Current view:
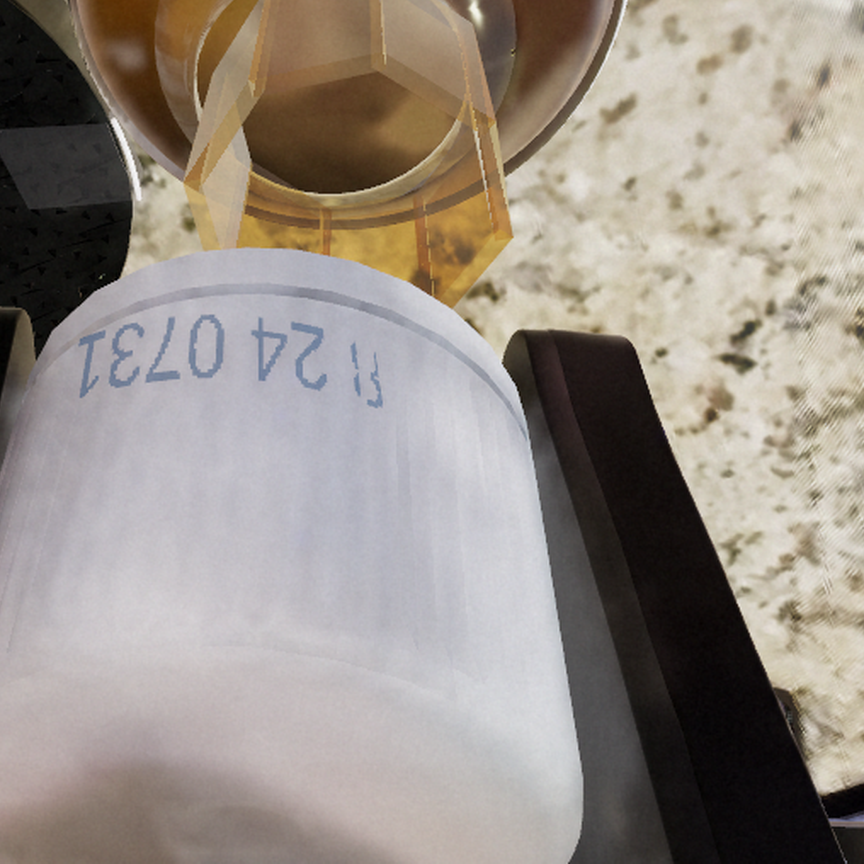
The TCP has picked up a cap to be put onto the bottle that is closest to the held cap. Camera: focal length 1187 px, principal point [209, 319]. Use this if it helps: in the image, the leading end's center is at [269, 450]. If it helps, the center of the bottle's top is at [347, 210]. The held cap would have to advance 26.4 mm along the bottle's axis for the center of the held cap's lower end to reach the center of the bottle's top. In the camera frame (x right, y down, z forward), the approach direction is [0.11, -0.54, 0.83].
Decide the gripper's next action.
Tilt the cap's back end 7° nearer to the camera, pivoting on its leading end. Shift the cap 4 mm to the right and 3 mm nearer to the camera. Then guide it straight on.
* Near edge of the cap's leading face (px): [279, 245]
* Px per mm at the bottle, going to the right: 13.0
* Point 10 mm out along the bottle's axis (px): [345, 276]
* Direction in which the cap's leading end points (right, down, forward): [0.10, -0.63, 0.77]
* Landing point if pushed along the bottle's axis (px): [292, 240]
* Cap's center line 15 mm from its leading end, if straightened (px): [249, 639]
